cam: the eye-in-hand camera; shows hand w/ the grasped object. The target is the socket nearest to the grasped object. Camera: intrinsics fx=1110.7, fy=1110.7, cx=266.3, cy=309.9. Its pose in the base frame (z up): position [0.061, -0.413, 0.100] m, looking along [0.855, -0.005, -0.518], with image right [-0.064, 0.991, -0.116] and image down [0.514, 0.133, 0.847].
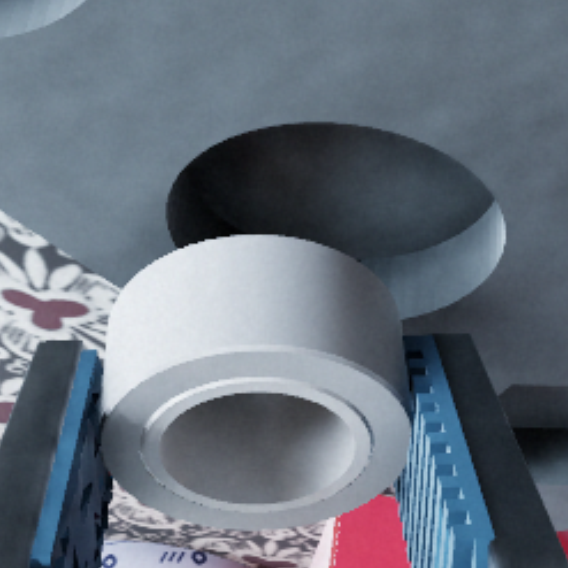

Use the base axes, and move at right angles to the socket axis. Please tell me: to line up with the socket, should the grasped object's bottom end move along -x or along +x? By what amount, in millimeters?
13.8 mm -x
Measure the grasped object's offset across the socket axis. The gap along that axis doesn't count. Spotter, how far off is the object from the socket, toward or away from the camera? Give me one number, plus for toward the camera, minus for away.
-13.6 mm
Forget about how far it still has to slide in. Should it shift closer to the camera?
Yes
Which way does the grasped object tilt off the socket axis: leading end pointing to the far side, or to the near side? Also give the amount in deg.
10.9° to the far side
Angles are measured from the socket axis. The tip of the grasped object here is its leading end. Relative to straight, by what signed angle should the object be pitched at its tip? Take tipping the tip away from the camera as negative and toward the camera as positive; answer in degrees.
+10.9°
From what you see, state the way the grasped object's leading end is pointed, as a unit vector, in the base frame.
[0.19, -0.12, -0.97]
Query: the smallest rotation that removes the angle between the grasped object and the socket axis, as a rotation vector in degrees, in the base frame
[7, 11, 0]
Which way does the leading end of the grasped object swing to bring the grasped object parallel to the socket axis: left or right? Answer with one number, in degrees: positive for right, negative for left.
7.3
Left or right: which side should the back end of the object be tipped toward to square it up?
Left
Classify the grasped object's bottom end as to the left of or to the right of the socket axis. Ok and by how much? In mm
8.6 mm left
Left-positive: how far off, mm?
8.6 mm
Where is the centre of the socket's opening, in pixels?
(332,235)
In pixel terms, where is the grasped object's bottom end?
(254,337)
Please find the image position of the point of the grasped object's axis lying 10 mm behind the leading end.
(256,395)
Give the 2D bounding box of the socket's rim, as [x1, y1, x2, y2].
[165, 123, 504, 323]
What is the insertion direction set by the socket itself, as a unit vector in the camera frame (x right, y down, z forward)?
[0.12, -0.85, 0.52]
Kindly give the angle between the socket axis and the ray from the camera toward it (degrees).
54.6
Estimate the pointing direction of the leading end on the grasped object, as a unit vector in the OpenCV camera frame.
[-0.02, -0.74, 0.67]
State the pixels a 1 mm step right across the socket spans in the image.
7.8
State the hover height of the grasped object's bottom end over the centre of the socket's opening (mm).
8.6
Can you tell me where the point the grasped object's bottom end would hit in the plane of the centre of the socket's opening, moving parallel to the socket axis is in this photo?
(262,284)
